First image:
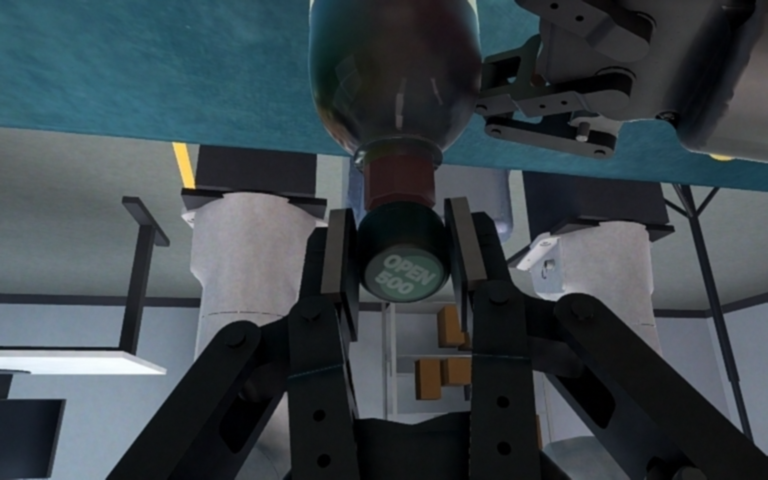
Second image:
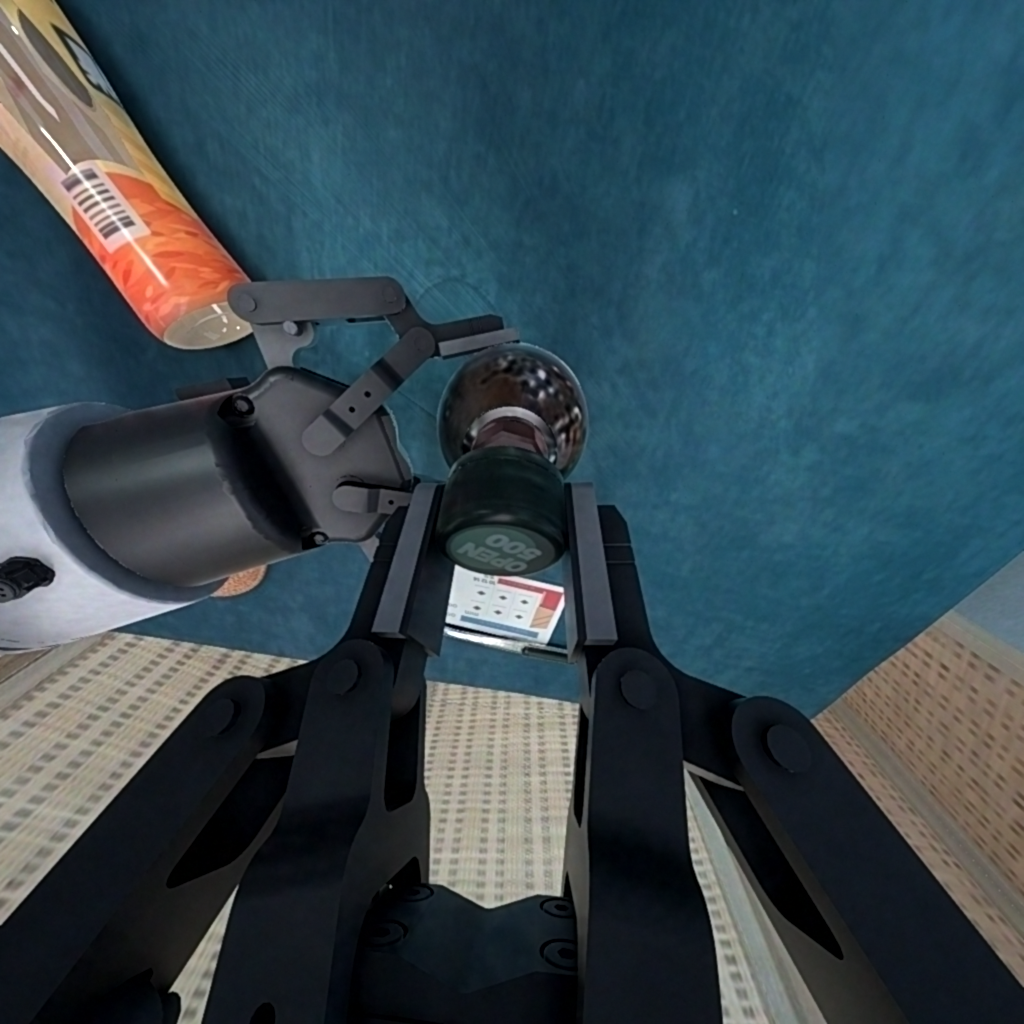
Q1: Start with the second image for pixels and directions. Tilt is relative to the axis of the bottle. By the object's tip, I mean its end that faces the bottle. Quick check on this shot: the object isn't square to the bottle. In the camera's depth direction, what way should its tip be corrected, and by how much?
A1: Away from the camera, 27°
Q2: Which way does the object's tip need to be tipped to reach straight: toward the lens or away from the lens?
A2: Away from the lens, by 27°.
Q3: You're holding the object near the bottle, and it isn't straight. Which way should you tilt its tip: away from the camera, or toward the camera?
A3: away
